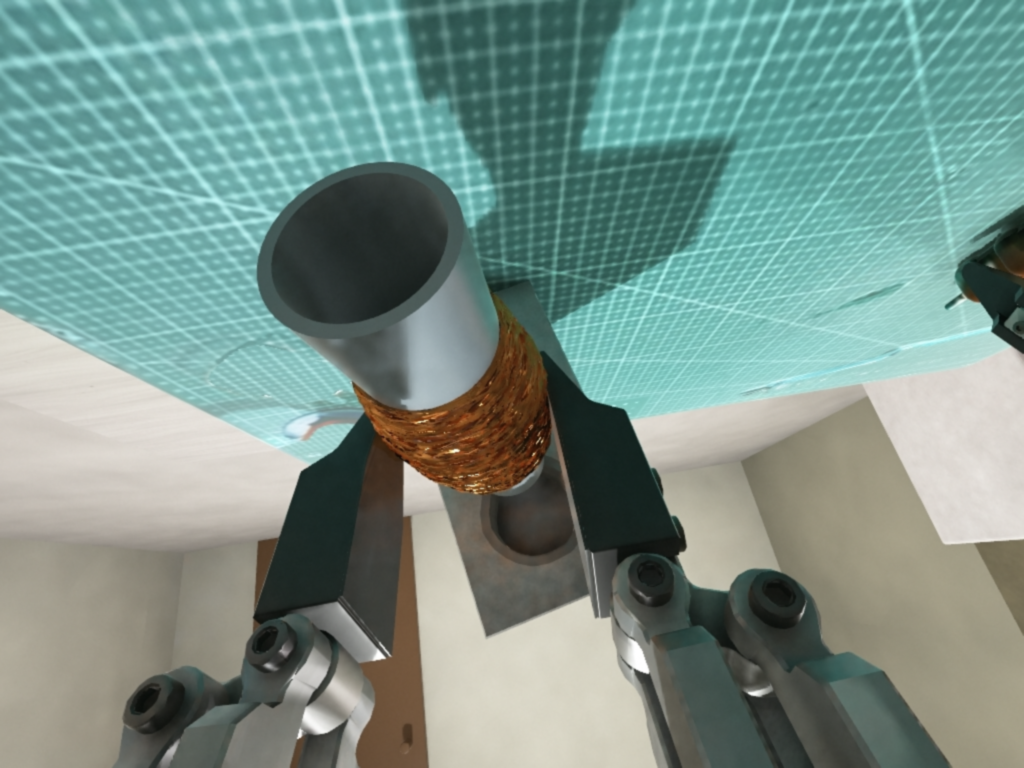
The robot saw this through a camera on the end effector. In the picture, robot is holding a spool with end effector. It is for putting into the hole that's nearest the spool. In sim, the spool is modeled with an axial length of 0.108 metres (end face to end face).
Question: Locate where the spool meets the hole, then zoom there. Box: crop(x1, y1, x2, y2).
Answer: crop(370, 260, 720, 610)
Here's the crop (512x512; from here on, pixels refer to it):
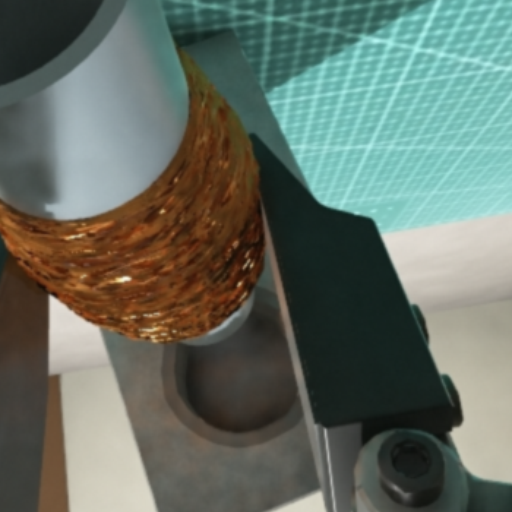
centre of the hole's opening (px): (238, 362)
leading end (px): (200, 289)
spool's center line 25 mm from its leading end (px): (179, 260)
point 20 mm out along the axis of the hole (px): (234, 349)
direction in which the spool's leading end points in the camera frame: [0.14, 0.38, 0.91]
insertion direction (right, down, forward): [0.08, 0.38, 0.92]
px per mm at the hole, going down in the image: 4.6

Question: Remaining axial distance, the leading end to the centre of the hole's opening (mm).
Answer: Hard to tell from nearly end-on: roughly 1 to 17 mm. A side view would help.
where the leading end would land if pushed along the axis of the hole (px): (202, 295)
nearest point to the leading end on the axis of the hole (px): (237, 359)
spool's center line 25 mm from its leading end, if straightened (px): (188, 259)

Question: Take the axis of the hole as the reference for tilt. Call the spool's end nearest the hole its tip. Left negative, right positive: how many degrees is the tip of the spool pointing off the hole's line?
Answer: 4°

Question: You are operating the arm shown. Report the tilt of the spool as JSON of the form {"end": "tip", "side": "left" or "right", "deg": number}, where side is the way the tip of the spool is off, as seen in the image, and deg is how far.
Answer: {"end": "tip", "side": "right", "deg": 4}

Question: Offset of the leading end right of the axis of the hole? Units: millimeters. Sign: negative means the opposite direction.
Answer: -8.3

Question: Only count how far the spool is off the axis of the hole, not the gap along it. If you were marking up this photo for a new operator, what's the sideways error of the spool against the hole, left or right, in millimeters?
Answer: Left, 8.3 mm

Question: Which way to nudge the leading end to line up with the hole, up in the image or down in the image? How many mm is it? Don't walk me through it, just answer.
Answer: 15.4 mm down

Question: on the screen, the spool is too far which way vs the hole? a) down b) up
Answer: b
